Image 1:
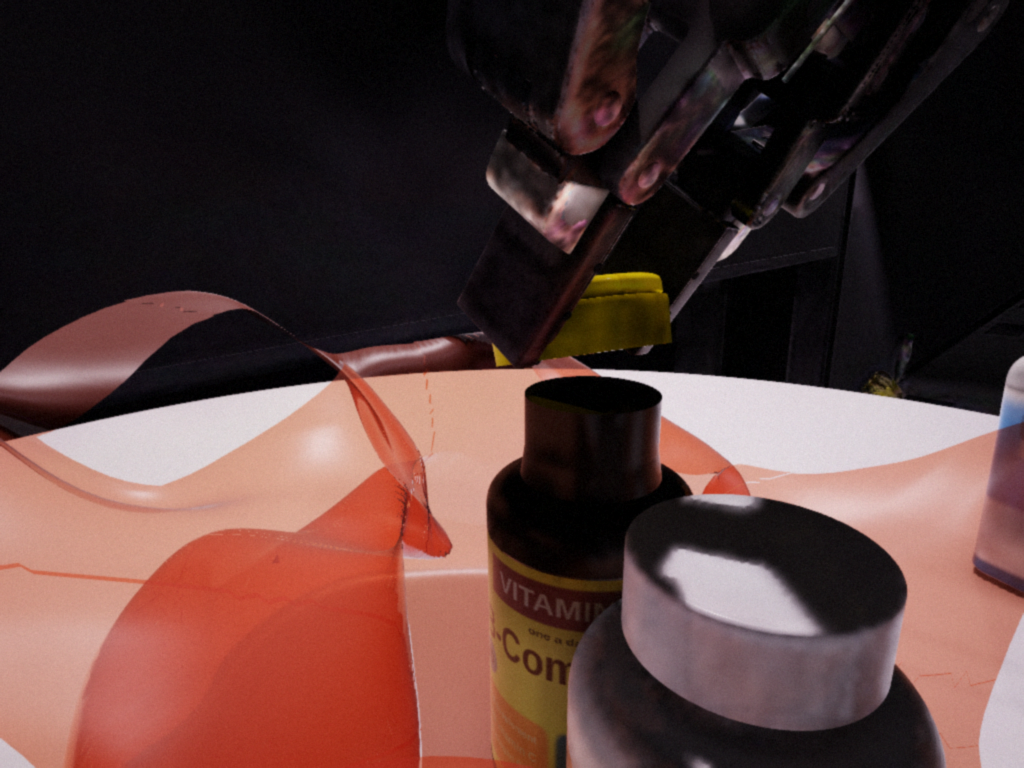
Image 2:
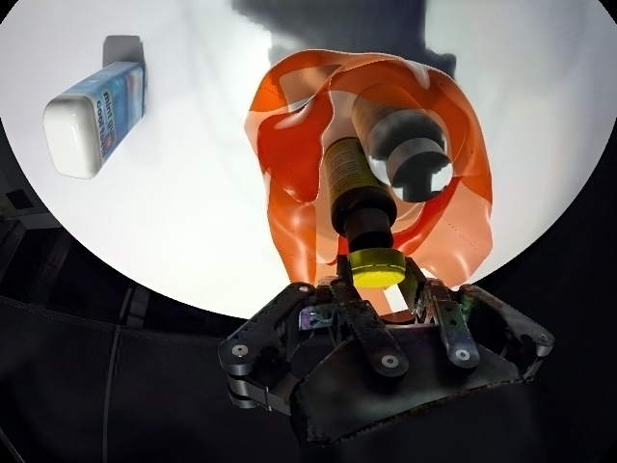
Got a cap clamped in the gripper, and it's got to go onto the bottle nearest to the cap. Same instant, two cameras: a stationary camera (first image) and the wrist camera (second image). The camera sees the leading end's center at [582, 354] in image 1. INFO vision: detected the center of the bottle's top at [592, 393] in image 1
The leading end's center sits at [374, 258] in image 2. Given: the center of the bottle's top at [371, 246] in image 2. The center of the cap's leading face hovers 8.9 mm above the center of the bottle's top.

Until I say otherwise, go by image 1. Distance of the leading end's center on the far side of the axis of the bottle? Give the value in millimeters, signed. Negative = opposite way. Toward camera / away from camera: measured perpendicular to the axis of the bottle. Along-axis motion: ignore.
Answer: 1

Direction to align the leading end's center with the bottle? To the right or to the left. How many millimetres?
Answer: 2 mm right

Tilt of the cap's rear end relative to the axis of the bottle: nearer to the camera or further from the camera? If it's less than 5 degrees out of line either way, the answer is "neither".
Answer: further

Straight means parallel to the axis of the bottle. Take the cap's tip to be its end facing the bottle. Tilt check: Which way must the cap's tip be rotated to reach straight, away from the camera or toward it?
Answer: The tip must be rotated 13° away from the camera.

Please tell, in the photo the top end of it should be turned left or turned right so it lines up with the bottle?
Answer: right

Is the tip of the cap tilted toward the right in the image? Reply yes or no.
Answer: yes
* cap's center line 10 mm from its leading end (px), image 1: [576, 310]
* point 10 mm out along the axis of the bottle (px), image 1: [593, 350]
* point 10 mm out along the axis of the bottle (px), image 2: [374, 258]
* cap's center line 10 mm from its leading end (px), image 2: [375, 273]
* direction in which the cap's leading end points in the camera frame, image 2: [0.05, -0.90, 0.43]
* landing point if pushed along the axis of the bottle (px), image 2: [372, 248]
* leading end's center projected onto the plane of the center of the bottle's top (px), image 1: [581, 392]

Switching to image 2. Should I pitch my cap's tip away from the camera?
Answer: Yes.
